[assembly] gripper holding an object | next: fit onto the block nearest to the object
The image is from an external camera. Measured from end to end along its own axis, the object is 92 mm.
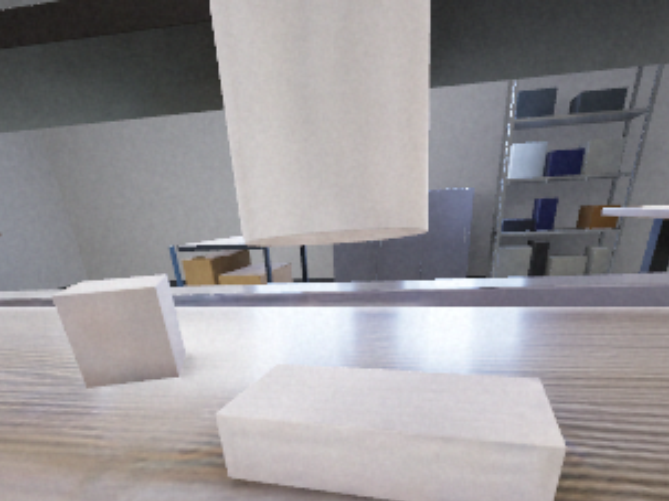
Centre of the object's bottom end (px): [335, 238]
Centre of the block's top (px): [386, 394]
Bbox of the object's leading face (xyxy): [243, 228, 426, 246]
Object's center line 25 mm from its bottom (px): [322, 46]
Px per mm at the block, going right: 5.0
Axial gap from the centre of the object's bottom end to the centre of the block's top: 28.9 mm
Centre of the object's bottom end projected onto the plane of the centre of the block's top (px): [343, 398]
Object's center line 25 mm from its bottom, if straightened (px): [326, 37]
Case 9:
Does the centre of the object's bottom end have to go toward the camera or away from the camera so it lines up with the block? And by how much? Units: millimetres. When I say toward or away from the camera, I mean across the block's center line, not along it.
Away, 1.6 mm
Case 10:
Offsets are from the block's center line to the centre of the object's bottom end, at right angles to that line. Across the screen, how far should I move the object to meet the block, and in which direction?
8.5 mm to the right
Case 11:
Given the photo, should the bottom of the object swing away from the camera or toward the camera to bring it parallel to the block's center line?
Away
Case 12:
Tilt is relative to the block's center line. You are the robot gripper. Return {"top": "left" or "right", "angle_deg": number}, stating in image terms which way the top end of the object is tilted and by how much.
{"top": "left", "angle_deg": 2}
